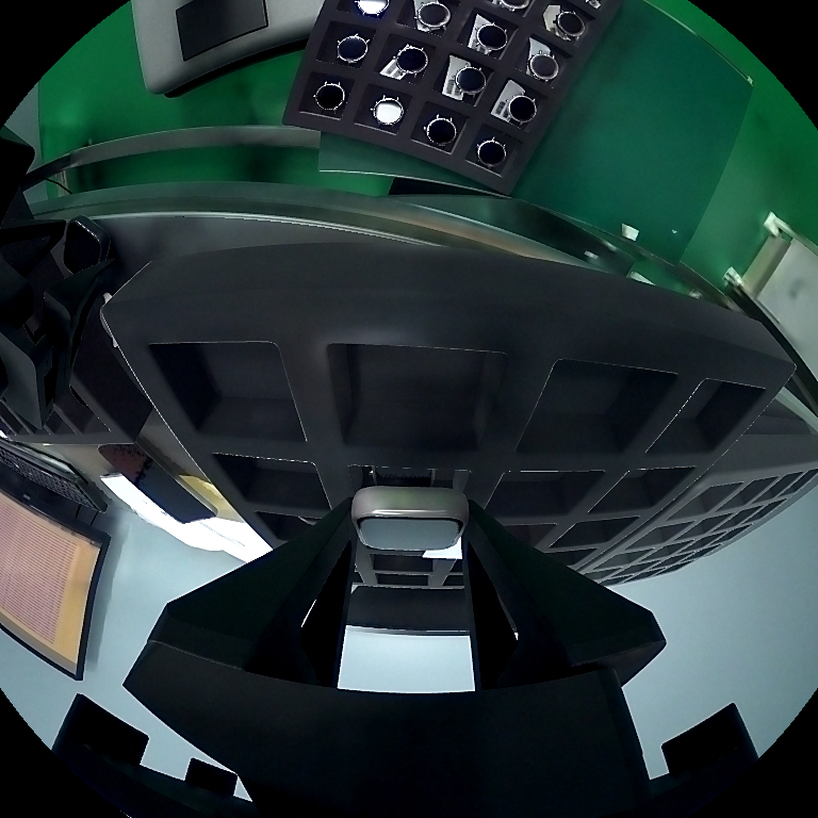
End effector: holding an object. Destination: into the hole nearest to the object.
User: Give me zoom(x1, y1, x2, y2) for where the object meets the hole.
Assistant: zoom(290, 300, 660, 670)
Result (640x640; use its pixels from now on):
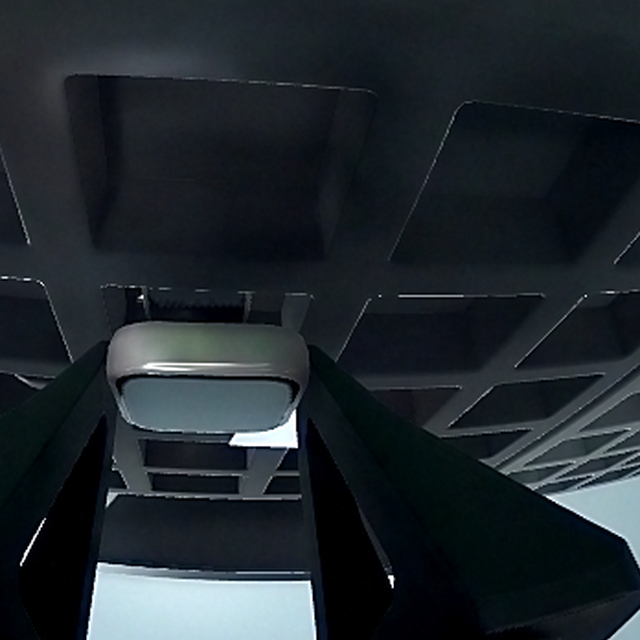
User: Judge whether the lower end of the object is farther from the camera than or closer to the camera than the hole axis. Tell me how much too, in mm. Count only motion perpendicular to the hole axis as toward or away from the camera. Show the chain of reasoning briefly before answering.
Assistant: Leading end at (207, 356), hole at (215, 186)
Gap along the axis ≈ 33.4 mm
Pushed straight in, it lands at (211, 227)
Its miss has a component of 41.0 px farther from the camera
Scale that way ≈ 2.78 px/mm
Offset = 41.0 / 2.78 = 14.7 mm
Answer: 14.7 mm farther
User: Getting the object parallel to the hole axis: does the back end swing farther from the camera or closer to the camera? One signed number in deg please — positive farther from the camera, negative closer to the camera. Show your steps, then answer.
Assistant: Leading end at (207, 356)
10 mm back along its center line: (206, 403)
If it were straight, that would be at (206, 402)
The difference has a component of 1.0 px farther from the camera
At about 1.7 px/mm, that's 1.0 / 1.7 = 0.6 mm
Its back end leans asin(0.6 / 10) = 3° that way, so its leading end points closer to the camera
Answer: -3
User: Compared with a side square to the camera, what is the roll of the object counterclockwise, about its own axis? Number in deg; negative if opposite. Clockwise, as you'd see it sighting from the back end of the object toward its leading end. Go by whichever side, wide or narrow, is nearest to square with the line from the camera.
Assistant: 0
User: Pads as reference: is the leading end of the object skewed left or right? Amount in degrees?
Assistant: 0°
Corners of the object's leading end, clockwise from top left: (116, 312), (302, 317), (276, 387), (136, 384)
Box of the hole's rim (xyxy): [59, 74, 384, 266]
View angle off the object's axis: 69°
